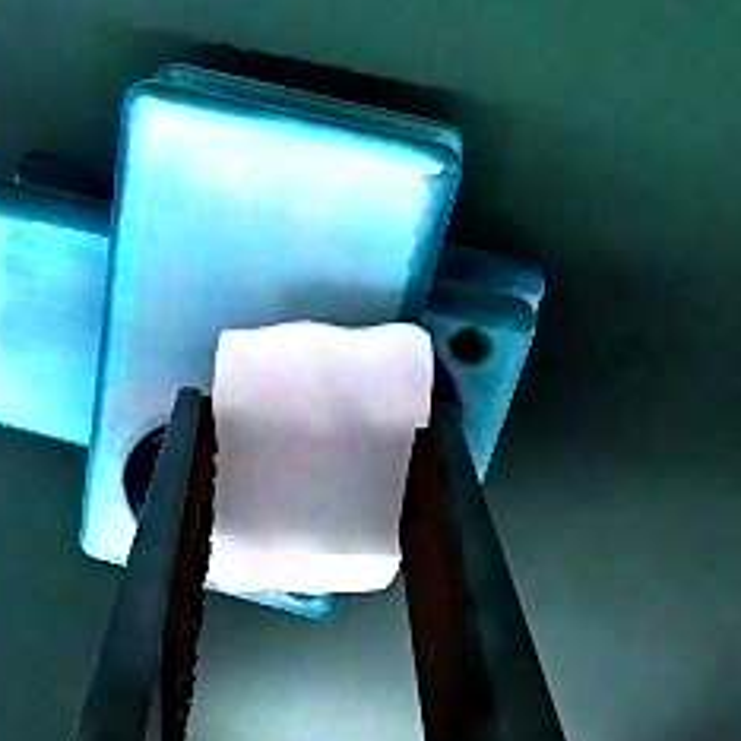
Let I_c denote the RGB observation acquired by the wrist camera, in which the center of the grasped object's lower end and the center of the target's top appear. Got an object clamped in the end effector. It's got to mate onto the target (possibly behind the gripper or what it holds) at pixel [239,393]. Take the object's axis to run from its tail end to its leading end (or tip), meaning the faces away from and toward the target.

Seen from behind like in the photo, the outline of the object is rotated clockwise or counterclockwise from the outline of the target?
counterclockwise

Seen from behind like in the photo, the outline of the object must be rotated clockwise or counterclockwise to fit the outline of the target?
clockwise

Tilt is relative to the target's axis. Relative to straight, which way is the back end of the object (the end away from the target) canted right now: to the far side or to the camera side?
Far side

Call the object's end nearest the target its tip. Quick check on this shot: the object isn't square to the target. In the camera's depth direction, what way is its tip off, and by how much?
Toward the camera, 3°

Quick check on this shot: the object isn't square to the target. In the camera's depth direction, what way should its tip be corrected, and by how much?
Away from the camera, 3°

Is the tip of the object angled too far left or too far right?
Too far left

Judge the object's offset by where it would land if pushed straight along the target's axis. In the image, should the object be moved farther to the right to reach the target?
No

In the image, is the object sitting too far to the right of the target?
Yes
